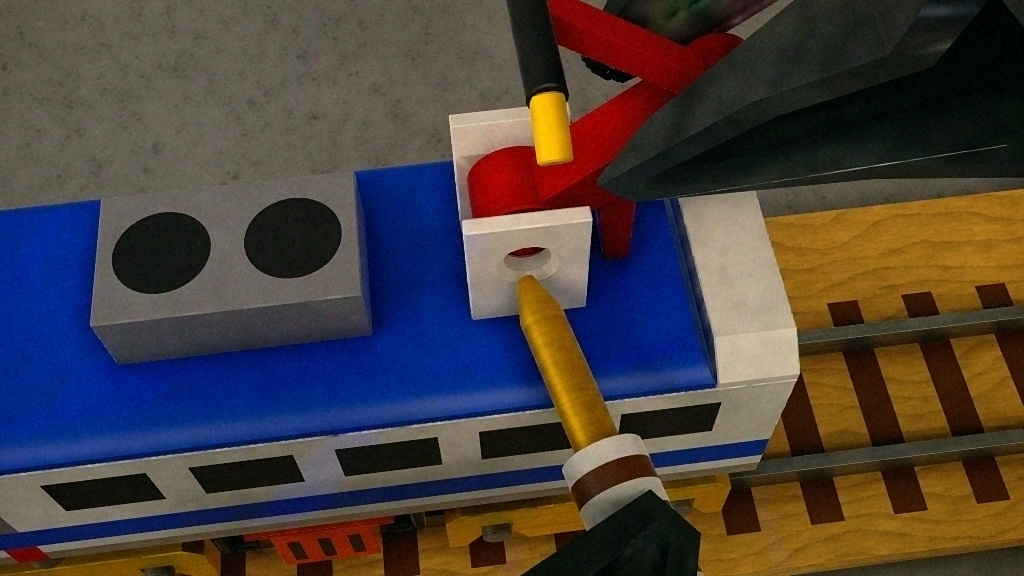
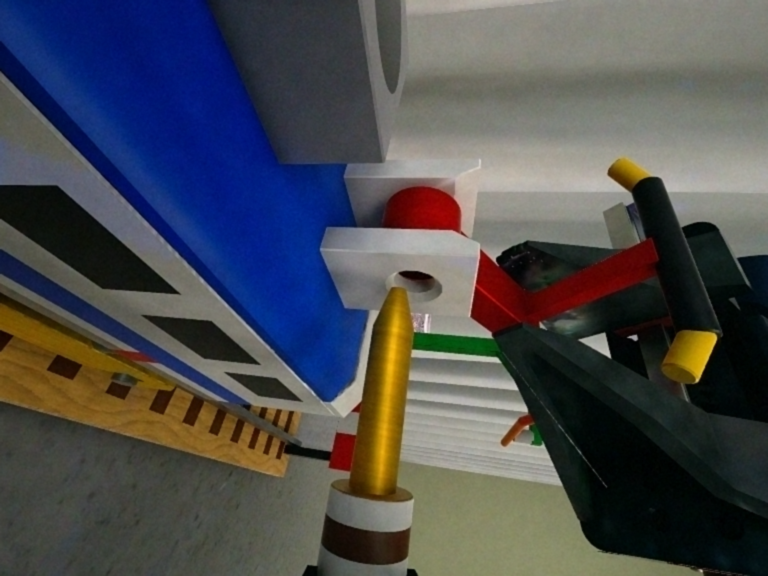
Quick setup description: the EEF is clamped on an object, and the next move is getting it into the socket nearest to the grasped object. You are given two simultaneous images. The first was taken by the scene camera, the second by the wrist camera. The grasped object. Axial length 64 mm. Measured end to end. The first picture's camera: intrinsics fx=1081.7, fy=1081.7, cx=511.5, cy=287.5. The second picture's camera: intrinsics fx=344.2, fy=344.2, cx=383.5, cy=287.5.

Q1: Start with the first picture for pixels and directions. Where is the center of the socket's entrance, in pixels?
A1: (528, 264)

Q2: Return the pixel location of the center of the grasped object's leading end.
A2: (525, 280)

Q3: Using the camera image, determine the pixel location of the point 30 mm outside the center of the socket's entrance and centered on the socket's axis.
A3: (552, 418)

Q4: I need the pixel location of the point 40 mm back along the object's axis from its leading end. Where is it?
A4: (611, 478)

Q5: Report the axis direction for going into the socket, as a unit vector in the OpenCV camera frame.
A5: [-0.12, -0.86, 0.50]

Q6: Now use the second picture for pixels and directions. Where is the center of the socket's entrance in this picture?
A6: (414, 286)

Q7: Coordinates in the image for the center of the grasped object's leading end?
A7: (398, 289)

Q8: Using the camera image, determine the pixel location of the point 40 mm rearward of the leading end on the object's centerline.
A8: (368, 519)

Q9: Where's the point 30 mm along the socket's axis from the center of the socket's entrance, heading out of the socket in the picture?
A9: (389, 444)

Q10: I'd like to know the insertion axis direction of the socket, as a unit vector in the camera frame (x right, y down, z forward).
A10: [0.18, -0.83, 0.53]

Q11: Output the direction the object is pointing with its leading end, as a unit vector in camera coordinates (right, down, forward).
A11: [0.14, -0.93, 0.33]

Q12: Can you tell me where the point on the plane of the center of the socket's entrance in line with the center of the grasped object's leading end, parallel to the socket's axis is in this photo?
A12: (399, 283)

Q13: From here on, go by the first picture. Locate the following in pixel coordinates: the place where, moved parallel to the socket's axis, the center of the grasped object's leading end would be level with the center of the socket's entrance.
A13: (524, 273)

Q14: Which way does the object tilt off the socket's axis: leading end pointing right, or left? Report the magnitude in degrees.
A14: Left, 13°

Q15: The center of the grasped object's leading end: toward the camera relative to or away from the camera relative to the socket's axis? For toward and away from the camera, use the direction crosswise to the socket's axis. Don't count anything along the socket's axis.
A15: Away

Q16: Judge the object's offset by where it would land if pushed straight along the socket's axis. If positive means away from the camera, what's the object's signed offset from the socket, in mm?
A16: +3 mm
